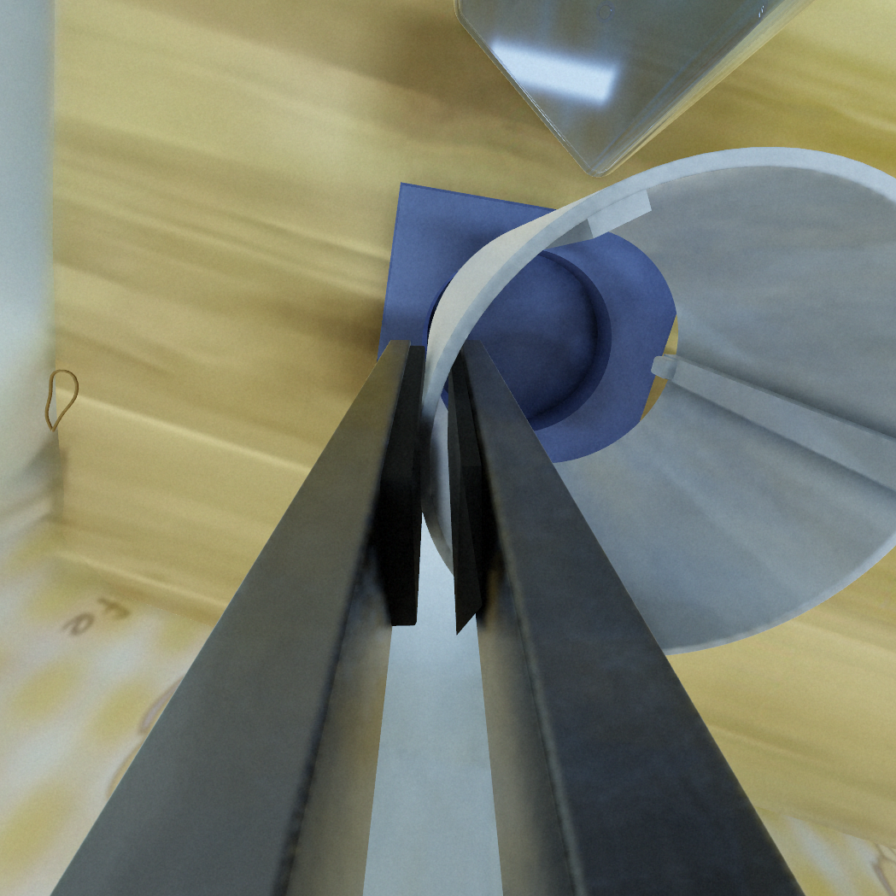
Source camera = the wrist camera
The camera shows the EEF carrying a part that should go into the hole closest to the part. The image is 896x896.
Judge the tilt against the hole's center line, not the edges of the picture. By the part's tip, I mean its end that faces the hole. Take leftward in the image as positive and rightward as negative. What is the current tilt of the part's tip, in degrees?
6°

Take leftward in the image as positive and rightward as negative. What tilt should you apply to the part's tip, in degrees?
-6°

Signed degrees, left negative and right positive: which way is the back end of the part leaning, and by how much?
+6°

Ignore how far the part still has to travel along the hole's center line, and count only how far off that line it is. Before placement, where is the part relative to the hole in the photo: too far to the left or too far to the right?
It's too far to the right.

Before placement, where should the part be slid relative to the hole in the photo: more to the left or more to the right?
It should be slid more to the left.

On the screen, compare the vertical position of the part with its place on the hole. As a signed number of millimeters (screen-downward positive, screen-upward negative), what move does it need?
+3.5 mm

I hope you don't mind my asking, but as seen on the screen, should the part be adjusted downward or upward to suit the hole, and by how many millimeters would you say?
Downward, 3.5 mm

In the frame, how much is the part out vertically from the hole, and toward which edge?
3.5 mm, toward the top edge

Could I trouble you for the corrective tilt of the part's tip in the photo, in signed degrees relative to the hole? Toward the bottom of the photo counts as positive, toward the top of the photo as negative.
+4°
